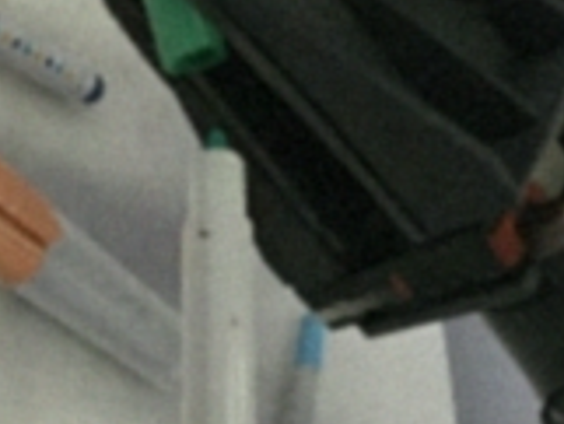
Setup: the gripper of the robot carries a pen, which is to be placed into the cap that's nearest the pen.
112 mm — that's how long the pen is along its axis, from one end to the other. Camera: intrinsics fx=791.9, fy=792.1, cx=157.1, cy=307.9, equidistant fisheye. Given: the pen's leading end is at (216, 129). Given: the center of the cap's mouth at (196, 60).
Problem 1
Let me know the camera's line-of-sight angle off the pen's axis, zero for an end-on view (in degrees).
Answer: 61°
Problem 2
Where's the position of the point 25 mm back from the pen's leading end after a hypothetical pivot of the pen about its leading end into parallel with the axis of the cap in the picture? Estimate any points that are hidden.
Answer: (252, 261)
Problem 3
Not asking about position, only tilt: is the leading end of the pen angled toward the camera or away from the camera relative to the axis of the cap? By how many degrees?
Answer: away, 14°
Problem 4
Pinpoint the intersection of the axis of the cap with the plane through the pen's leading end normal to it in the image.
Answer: (215, 127)
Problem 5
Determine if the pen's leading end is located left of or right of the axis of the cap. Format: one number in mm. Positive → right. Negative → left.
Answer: 0.0
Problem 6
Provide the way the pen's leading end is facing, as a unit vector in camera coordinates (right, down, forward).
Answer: [0.01, -0.96, 0.28]
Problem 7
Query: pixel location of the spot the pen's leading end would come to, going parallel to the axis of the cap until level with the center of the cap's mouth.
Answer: (197, 63)
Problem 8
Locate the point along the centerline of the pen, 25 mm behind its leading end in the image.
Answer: (218, 258)
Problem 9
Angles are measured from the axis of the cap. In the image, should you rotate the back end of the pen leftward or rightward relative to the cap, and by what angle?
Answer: Rightward, 13°
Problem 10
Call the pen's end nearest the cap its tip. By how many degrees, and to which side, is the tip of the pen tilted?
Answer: 13° to the right
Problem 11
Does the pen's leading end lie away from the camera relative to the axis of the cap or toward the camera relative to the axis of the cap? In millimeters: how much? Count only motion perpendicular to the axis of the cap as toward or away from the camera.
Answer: away, 1.6 mm
